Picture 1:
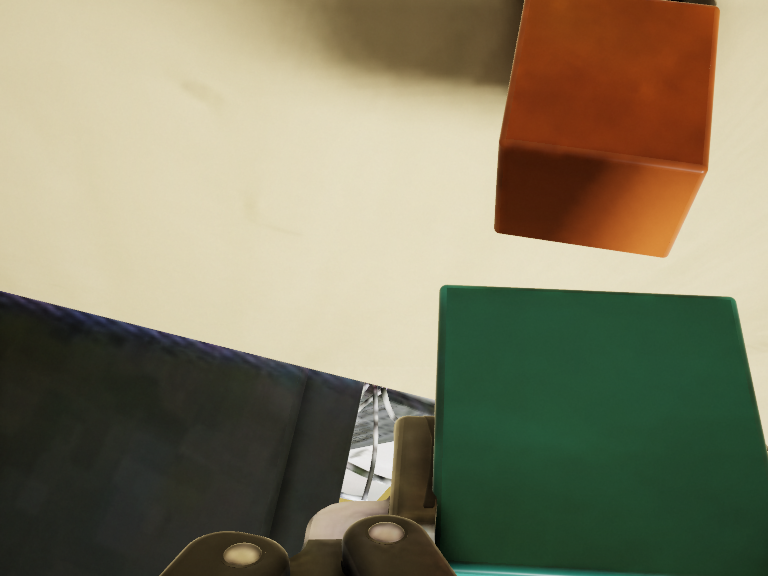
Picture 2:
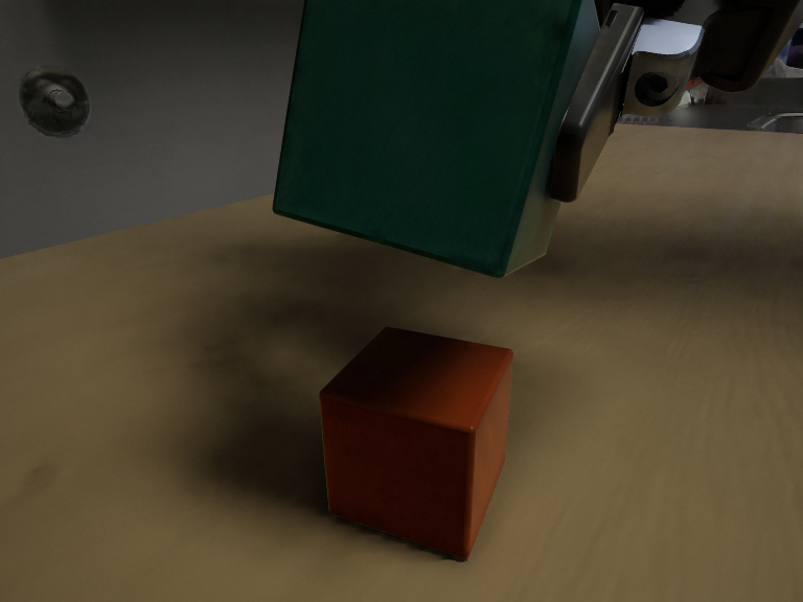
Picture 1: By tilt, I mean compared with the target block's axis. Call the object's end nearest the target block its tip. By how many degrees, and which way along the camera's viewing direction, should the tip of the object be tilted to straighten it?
13° toward the camera
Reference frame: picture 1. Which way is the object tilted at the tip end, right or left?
Left
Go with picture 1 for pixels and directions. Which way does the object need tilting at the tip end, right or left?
Right
